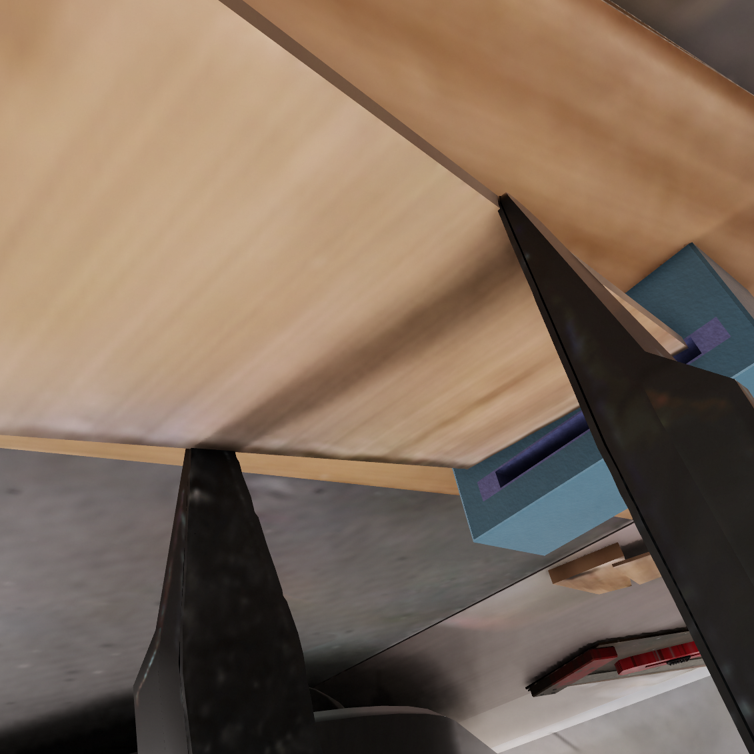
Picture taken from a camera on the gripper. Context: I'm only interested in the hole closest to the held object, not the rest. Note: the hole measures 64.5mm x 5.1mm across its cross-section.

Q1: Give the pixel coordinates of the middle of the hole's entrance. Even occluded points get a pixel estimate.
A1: (587, 419)

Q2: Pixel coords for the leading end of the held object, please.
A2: (565, 408)

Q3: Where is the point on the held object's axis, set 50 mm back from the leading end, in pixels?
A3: (455, 376)

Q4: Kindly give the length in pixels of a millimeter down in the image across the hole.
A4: 3.9

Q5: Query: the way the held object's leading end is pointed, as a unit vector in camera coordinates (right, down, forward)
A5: [0.61, 0.22, 0.76]

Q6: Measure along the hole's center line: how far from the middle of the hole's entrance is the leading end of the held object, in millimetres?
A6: 12.5 mm

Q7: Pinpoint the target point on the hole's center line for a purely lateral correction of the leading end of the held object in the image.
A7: (558, 406)

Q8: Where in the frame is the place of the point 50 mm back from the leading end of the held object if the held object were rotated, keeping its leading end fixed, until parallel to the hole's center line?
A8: (415, 344)

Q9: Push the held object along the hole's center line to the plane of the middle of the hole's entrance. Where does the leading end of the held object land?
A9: (594, 421)

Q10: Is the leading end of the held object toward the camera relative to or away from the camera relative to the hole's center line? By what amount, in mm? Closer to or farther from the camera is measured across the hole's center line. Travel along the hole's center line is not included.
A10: Toward, 2.3 mm

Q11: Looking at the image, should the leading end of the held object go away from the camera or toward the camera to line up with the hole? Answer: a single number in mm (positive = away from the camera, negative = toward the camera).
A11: 2.3

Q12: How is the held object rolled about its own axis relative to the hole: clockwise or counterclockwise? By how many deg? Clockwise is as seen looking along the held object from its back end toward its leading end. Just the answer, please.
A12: Clockwise, 3°

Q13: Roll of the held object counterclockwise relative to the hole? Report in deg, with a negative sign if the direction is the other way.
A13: -3

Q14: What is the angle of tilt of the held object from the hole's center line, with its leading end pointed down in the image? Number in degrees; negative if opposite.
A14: -3

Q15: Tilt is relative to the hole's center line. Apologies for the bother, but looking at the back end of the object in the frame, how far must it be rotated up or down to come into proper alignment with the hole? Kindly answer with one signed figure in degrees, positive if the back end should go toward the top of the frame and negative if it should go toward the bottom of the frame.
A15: +3°

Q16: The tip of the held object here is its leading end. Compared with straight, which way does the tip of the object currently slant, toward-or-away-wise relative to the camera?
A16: Away from the camera
